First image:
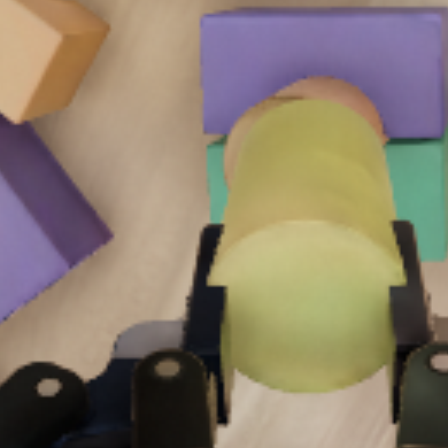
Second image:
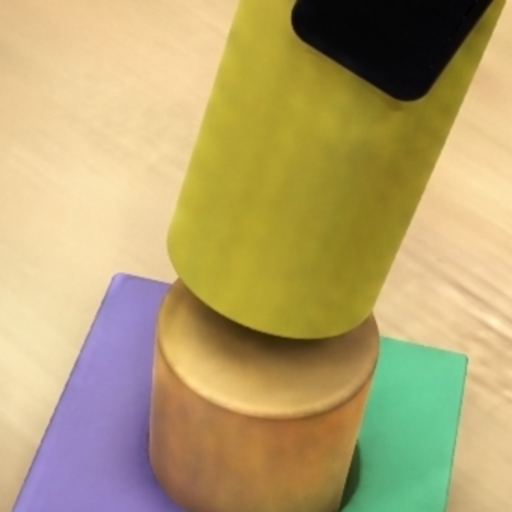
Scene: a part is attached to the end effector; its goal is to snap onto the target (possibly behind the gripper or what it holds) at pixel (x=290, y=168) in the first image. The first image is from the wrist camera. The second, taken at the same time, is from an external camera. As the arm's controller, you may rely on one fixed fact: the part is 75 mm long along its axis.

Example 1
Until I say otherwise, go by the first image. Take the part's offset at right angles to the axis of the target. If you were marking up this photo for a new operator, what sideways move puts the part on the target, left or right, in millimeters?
Left, 7.5 mm

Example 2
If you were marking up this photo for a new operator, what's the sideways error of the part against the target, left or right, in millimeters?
Right, 7.5 mm

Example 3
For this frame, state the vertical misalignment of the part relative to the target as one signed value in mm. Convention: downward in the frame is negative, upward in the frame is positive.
+2.4 mm

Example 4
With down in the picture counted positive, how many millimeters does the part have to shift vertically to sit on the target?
2.4 mm

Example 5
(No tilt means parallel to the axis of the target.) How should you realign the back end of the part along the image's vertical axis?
Tilt it up

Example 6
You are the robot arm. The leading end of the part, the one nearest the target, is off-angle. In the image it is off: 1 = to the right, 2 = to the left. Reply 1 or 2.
2

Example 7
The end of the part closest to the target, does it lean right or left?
It leans left.

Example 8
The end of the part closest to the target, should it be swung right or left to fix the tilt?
It should be swung right.
